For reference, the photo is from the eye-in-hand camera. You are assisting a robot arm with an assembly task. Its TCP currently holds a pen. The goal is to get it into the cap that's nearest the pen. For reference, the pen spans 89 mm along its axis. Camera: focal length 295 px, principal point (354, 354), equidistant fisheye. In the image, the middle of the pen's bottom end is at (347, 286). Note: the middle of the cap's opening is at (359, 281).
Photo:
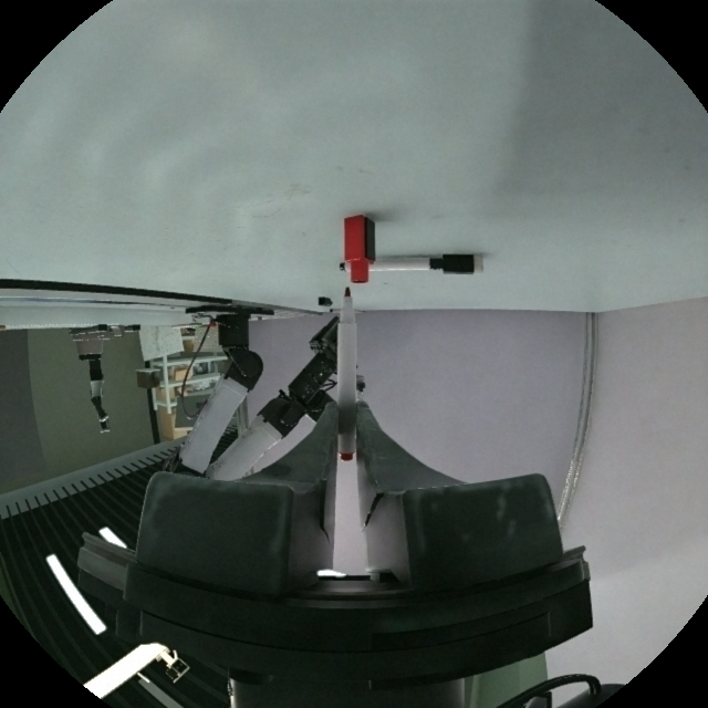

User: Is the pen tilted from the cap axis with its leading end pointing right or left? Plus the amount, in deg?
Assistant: Right, 1°
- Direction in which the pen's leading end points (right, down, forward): [0.01, -1.00, -0.07]
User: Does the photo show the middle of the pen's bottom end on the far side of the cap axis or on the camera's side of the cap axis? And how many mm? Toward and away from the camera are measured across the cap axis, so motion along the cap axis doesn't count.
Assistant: Hard to tell from this view: probably between 10.0 mm to the camera's side and 3.0 mm to the far side. A closer look or another angle would help.
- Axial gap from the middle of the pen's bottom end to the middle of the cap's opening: 2.5 mm
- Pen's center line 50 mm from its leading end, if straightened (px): (348, 387)
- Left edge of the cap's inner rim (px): (352, 281)
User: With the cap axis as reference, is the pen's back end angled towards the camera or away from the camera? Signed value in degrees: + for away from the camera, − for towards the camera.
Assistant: 0
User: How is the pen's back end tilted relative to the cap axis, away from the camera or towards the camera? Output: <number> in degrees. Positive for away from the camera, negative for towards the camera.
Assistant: 0
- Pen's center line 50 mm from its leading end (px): (347, 387)
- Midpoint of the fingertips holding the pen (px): (347, 395)
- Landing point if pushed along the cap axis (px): (347, 282)
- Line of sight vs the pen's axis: 81°
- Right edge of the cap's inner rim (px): (367, 281)
